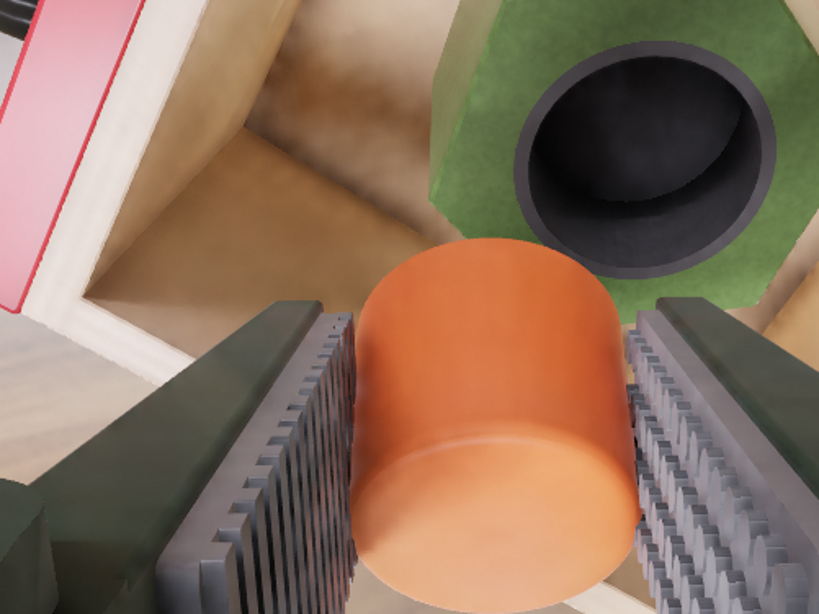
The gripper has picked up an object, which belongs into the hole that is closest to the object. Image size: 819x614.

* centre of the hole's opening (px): (644, 169)
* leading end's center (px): (489, 344)
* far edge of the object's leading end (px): (505, 434)
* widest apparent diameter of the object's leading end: 265 px
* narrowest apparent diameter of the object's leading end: 198 px
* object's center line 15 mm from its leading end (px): (492, 452)
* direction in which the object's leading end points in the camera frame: [-0.03, -0.81, 0.58]
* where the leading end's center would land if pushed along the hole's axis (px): (486, 174)
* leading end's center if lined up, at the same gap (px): (673, 339)
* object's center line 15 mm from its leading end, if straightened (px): (491, 444)

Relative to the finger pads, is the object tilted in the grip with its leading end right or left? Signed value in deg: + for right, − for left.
-0.1

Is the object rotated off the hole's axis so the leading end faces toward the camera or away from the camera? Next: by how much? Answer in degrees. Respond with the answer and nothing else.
4.2 degrees toward

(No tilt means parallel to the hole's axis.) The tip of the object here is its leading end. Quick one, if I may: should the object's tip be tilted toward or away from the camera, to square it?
Away
